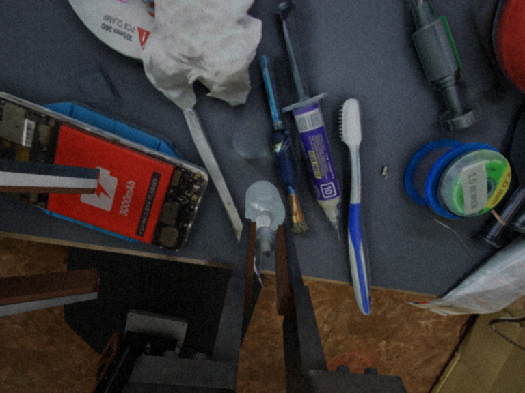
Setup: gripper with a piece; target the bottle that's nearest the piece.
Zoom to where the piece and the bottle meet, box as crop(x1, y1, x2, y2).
crop(210, 180, 310, 280)
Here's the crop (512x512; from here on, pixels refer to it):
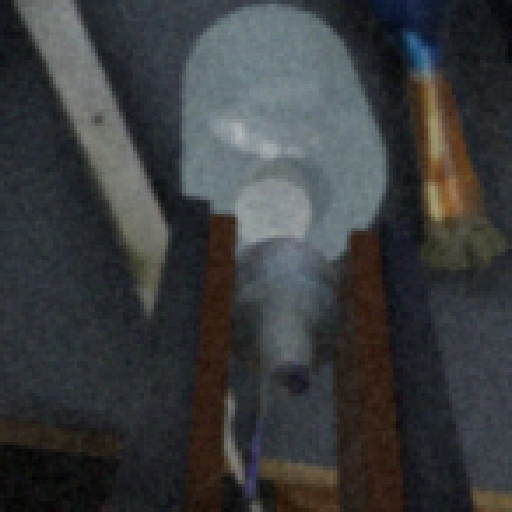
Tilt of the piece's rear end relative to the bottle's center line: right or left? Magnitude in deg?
left, 1°
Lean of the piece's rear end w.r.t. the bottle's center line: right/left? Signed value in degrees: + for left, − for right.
+1
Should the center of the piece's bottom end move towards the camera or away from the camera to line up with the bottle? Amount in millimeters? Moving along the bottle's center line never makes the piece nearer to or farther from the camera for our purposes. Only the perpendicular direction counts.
towards, 3 mm
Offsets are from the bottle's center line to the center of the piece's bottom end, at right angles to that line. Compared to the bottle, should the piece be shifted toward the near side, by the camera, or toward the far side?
Toward the near side, 3 mm.
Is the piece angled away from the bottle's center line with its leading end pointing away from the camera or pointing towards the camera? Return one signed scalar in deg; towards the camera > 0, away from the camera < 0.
-1
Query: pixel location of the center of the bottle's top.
[272, 215]
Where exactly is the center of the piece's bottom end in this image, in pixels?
[280, 288]
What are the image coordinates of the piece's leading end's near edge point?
[274, 237]
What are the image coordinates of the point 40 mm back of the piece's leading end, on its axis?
[299, 505]
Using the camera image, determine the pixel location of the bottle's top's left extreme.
[233, 219]
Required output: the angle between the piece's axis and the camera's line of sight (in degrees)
27°
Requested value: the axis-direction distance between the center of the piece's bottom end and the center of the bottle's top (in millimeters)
13 mm
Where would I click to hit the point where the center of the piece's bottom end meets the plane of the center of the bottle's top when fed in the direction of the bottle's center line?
[275, 239]
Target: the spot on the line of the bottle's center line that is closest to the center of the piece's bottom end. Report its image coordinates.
[277, 263]
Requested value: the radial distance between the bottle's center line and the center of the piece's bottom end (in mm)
3 mm
